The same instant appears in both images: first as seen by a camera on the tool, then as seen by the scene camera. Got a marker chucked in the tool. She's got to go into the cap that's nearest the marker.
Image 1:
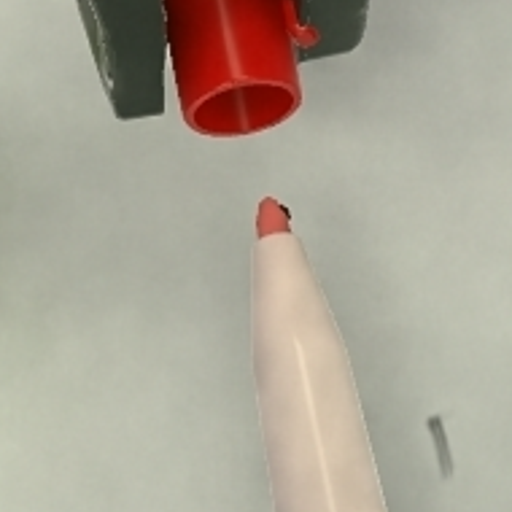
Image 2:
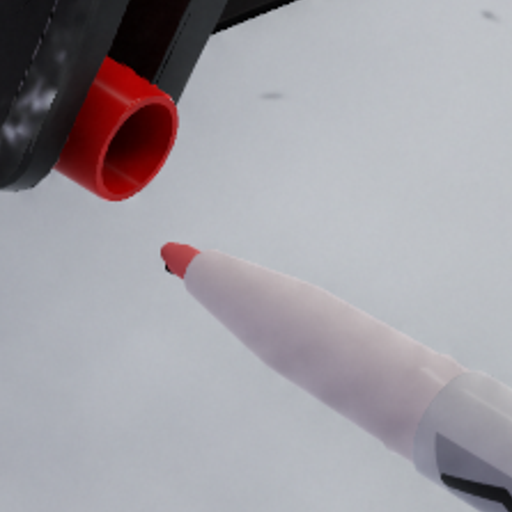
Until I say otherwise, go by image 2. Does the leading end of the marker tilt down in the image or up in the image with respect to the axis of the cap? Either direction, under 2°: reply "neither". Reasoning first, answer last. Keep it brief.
Leading end at (163, 248)
30 mm back along its center line: (426, 408)
If it were straight, that would be at (425, 415)
The difference has a component of 6.5 px up in the image
At about 12.03 px/mm, that's 6.5 / 12.03 = 0.5 mm
Its rear end leans asin(0.5 / 30) = 1° that way, so its leading end points down in the image
Answer: neither
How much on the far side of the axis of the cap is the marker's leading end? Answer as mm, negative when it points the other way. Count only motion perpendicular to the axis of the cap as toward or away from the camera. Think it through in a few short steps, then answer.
Image 2: leading end at (163, 248), cap at (137, 148)
Image 1: leading end at (268, 198), cap at (243, 109)
Let g be the gap along the axis, d the offset away from image 2's camera, and s the offset downward in image 2
s ≈ 6.0 mm
In image 2 it looks 6.5 mm out along the axis: 0.85 g + 0.52 d = 6.5
In image 1 it looks 0.5 mm across the axis (right is positive): 0.92 d - 0.38 s = 0.5
Solving: g = 5.8 mm, d = 3.0 mm
Answer: 3.0
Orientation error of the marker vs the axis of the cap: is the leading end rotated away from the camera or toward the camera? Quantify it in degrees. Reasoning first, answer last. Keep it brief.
Leading end at (163, 248)
30 mm back along its center line: (426, 408)
If it were straight, that would be at (425, 415)
The difference has a component of 3.0 px toward the camera
At about 5.68 px/mm, that's 3.0 / 5.68 = 0.5 mm
Its rear end leans asin(0.5 / 30) = 1° that way, so its leading end points away from the camera
Answer: Away, 1°
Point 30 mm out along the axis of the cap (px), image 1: (315, 451)
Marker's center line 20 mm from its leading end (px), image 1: (312, 417)
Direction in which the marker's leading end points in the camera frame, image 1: [-0.17, -0.86, 0.49]
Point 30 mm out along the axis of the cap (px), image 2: (398, 312)
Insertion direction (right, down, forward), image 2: [-0.71, -0.46, 0.54]
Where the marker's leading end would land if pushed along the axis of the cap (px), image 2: (115, 217)
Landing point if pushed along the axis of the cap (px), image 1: (256, 140)
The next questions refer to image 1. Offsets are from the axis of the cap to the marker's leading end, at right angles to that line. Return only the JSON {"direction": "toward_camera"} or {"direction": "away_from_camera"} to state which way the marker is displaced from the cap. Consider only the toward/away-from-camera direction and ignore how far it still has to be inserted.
{"direction": "away_from_camera"}
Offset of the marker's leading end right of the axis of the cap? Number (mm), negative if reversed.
0.5
